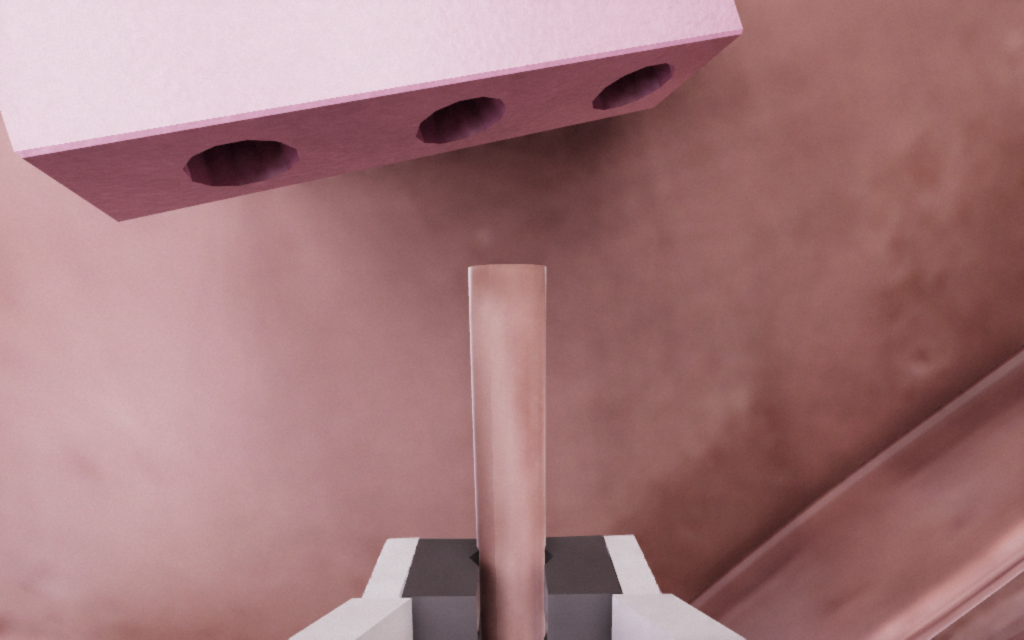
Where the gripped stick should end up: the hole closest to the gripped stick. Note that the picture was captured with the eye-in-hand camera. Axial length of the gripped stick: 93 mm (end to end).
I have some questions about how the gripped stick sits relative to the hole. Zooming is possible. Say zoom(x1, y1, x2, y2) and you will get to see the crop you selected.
zoom(310, 70, 880, 640)
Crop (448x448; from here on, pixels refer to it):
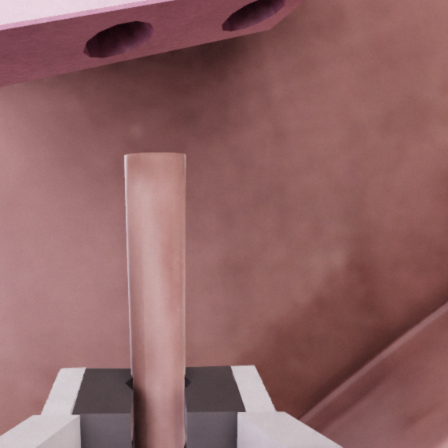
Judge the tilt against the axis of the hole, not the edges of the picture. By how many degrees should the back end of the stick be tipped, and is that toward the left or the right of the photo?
17°, toward the right.
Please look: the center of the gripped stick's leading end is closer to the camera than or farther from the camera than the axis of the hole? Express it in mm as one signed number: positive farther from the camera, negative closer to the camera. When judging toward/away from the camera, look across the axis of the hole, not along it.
3.3
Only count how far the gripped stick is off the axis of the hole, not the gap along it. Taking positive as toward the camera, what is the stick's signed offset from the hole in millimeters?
-3.3 mm
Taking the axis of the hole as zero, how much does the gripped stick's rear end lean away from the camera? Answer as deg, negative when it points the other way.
0
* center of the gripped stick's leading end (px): (155, 154)
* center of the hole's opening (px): (118, 40)
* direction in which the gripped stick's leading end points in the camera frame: [-0.01, -1.00, -0.02]
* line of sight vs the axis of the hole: 70°
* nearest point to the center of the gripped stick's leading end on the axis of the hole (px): (155, 153)
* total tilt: 17°
